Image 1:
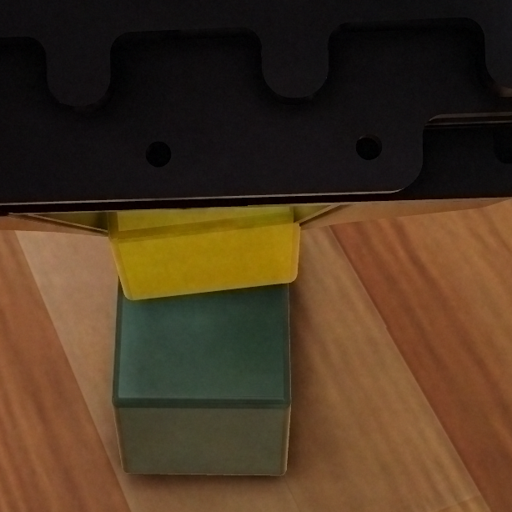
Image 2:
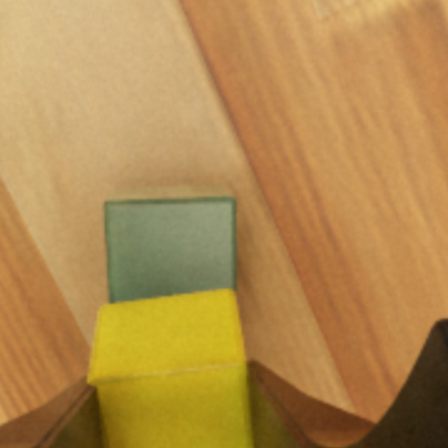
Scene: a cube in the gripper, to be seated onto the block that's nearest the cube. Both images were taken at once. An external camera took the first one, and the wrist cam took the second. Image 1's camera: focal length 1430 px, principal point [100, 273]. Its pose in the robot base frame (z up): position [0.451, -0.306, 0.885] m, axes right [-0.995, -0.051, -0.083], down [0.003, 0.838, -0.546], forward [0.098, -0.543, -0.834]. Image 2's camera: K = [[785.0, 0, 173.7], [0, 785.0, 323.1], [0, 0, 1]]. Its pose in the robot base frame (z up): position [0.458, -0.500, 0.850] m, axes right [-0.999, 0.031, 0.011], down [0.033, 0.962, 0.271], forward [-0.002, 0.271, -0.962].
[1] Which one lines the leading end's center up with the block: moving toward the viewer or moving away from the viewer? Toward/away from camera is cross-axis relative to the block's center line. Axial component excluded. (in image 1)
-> away
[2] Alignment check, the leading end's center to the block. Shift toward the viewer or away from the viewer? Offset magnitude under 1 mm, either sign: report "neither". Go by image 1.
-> away
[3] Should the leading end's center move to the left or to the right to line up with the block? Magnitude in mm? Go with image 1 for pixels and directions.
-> left, 0.1 mm
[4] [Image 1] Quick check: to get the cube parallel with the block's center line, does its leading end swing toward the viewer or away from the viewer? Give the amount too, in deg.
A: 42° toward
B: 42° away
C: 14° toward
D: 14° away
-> C
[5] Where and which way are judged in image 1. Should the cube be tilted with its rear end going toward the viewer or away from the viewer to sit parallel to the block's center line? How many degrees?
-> away, 14°
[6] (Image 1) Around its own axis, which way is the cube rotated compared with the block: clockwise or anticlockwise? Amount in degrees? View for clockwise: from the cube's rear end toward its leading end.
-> anticlockwise, 6°
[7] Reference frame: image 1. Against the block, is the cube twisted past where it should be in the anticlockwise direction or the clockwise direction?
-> anticlockwise
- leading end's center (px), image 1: [201, 210]
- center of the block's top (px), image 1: [202, 251]
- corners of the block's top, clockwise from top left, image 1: [125, 119], [285, 117], [292, 404], [109, 403]
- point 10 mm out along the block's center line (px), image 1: [201, 219]
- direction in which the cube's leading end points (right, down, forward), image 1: [0.11, 0.33, 0.94]
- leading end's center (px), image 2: [175, 355]
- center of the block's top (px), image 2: [173, 329]
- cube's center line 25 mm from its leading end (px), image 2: [176, 424]
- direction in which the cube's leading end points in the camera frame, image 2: [-0.01, -0.49, 0.87]
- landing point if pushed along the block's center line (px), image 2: [174, 335]
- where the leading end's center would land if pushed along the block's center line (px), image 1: [203, 259]
